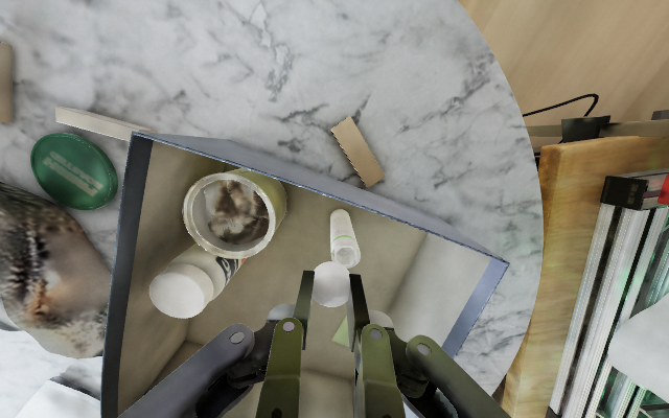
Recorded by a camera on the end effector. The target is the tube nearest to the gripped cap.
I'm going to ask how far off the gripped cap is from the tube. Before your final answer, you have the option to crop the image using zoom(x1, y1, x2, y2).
zoom(260, 210, 370, 320)
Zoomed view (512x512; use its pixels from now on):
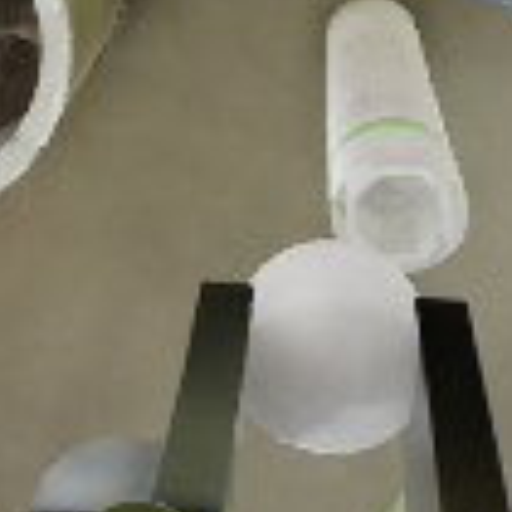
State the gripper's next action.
Move the gripped cap 11.8 mm right and 3.5 mm to the far side. Then guide it straight on.
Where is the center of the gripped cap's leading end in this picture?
[330, 315]
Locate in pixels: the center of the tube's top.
[399, 215]
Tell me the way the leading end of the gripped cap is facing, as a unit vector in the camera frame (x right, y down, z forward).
[-0.03, -0.27, 0.96]
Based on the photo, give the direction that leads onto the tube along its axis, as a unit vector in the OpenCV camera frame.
[-0.02, -0.29, 0.96]
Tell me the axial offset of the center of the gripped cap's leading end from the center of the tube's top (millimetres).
32.2 mm
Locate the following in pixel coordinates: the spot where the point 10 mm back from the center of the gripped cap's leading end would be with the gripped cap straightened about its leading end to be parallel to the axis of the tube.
[330, 362]
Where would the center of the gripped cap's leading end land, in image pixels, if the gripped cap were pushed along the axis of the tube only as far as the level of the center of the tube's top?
[330, 202]
